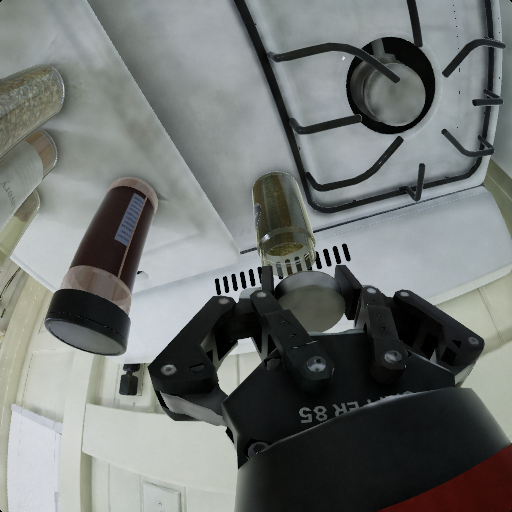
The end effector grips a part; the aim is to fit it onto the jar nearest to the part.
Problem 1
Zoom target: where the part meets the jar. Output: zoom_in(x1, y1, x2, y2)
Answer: zoom_in(230, 220, 370, 360)
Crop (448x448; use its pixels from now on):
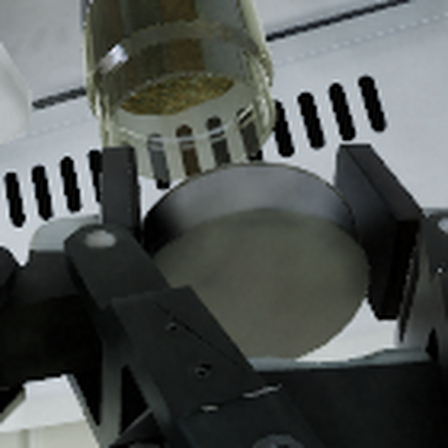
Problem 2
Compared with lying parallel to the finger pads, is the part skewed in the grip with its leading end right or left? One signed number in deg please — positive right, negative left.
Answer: 2
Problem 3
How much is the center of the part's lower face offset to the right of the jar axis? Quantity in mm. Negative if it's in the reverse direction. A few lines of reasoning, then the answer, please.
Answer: Leading end at (245, 250), jar at (188, 130)
Gap along the axis ≈ 32.7 mm
Pushed straight on, it lands at (220, 123)
Its miss has a component of 32.3 px right
Scale that way ≈ 4.44 px/mm
Offset = 32.3 / 4.44 = 7.3 mm
Answer: 7.3
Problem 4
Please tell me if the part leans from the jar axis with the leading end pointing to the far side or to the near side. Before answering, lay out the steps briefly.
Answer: If it were straight, the part would be seen about 62° from end-on
It's seen about 44° from end-on
Its tail end leans 62 - 44 = 18° to the near side, so its leading end points to the far side
Answer: Far side
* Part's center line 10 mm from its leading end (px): (251, 286)
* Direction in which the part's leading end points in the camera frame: [0.03, -0.55, 0.84]
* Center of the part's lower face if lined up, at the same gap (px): (210, 258)
